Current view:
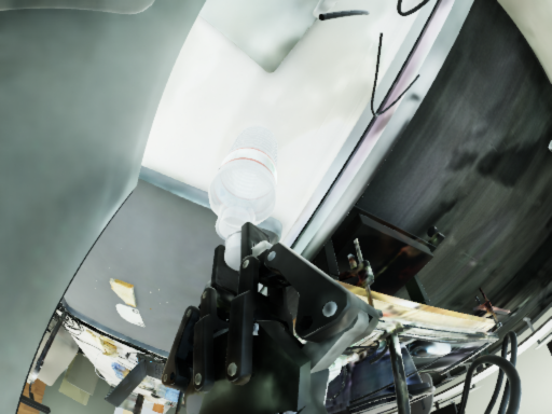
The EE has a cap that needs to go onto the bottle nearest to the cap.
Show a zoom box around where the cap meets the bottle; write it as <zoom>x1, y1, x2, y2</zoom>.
<zoom>170, 180, 280, 290</zoom>
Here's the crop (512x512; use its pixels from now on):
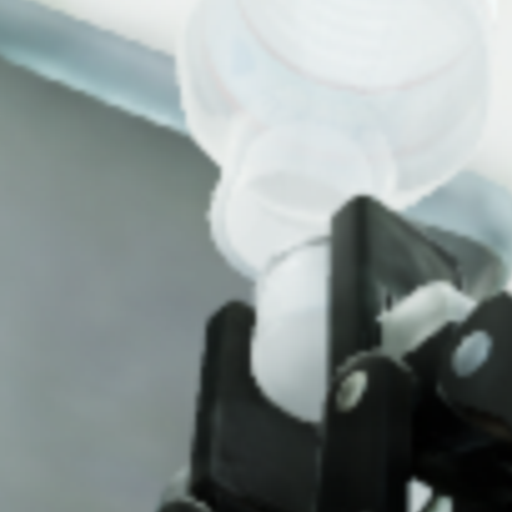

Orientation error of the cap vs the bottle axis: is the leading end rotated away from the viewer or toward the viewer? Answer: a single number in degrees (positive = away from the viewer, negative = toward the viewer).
+3

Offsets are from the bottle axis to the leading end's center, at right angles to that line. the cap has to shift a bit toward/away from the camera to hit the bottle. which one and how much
toward, 8.6 mm

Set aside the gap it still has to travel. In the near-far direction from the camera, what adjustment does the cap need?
Move it nearer the camera.
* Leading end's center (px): (341, 298)
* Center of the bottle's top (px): (293, 229)
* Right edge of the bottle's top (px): (363, 245)
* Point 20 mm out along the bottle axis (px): (271, 316)
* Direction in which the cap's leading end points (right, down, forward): [-0.06, -0.52, 0.85]
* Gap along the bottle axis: 3.8 mm
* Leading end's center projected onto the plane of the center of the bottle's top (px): (344, 282)
